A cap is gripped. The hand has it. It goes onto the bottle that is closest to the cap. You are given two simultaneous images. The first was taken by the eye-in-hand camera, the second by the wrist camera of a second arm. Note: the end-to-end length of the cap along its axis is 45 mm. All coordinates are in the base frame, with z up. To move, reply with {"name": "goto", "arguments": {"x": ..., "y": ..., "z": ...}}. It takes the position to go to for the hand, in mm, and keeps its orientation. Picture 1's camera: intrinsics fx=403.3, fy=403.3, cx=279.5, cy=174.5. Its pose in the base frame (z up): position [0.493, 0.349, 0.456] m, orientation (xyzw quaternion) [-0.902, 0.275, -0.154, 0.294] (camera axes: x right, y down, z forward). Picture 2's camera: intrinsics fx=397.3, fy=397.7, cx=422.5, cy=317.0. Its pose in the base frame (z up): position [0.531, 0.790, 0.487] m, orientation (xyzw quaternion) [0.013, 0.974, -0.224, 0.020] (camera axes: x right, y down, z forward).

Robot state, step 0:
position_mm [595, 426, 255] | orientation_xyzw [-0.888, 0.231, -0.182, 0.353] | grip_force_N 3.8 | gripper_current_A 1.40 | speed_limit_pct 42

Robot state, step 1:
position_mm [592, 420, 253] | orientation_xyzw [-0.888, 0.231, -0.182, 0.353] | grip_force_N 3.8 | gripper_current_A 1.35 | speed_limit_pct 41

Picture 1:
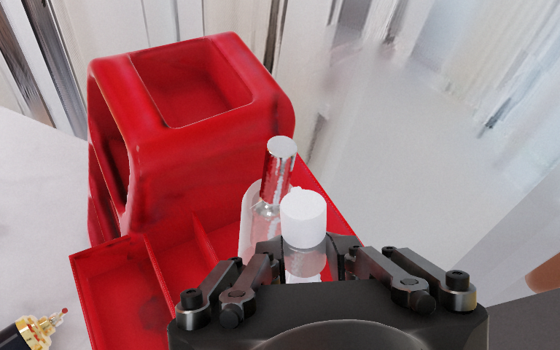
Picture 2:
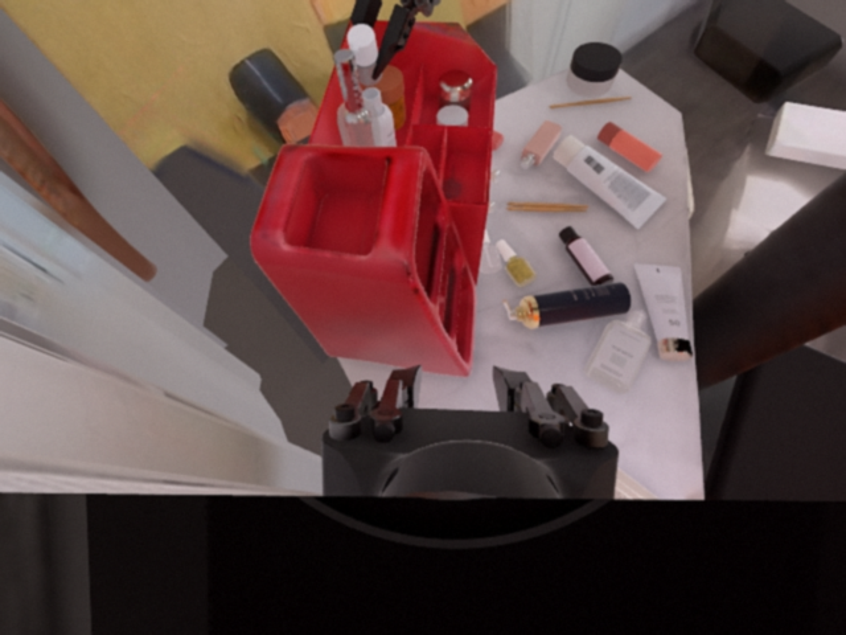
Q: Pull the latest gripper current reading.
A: 1.35 A

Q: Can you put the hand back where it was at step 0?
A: {"name": "goto", "arguments": {"x": 595, "y": 426, "z": 255}}

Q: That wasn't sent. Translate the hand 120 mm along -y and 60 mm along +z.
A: {"name": "goto", "arguments": {"x": 592, "y": 300, "z": 313}}
